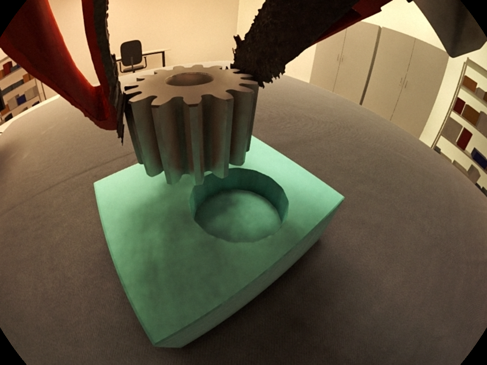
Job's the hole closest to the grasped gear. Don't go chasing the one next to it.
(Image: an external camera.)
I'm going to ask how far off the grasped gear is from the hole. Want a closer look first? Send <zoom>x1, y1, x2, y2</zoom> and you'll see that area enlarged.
<zoom>120, 50, 390, 320</zoom>
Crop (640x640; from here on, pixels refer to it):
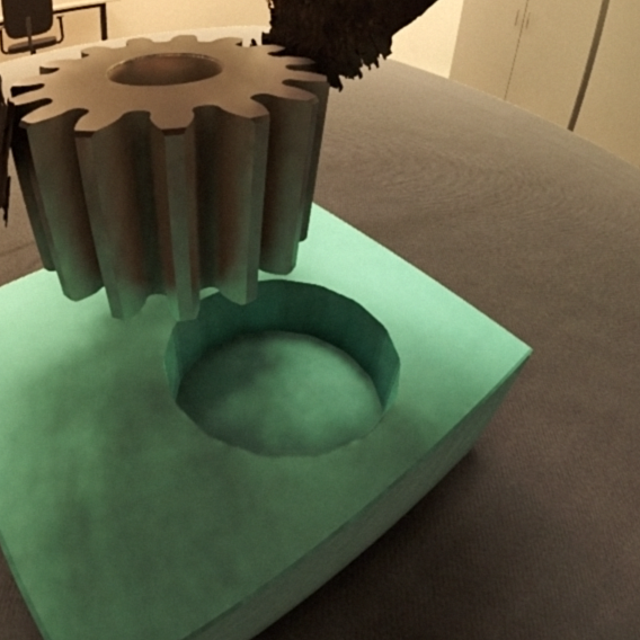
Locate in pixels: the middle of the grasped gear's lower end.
(172, 225)
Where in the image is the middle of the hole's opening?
(283, 352)
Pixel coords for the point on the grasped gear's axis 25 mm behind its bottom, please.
(165, 71)
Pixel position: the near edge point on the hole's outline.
(297, 457)
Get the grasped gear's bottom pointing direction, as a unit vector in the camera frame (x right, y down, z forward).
[-0.10, 0.69, 0.72]
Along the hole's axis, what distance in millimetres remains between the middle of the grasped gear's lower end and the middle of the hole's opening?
22.8 mm
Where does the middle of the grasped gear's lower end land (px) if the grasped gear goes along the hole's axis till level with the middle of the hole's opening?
(183, 329)
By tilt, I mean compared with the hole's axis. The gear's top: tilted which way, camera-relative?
Toward the camera.
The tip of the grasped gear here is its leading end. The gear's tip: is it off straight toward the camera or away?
Away, by 4°.
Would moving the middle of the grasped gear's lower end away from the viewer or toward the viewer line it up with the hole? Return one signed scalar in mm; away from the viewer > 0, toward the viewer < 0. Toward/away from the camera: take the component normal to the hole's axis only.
-6.7
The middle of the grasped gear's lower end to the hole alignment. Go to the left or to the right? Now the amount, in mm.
right, 18.4 mm
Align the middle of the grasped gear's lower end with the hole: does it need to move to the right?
yes
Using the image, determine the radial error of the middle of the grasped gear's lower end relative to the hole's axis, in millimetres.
19.6 mm
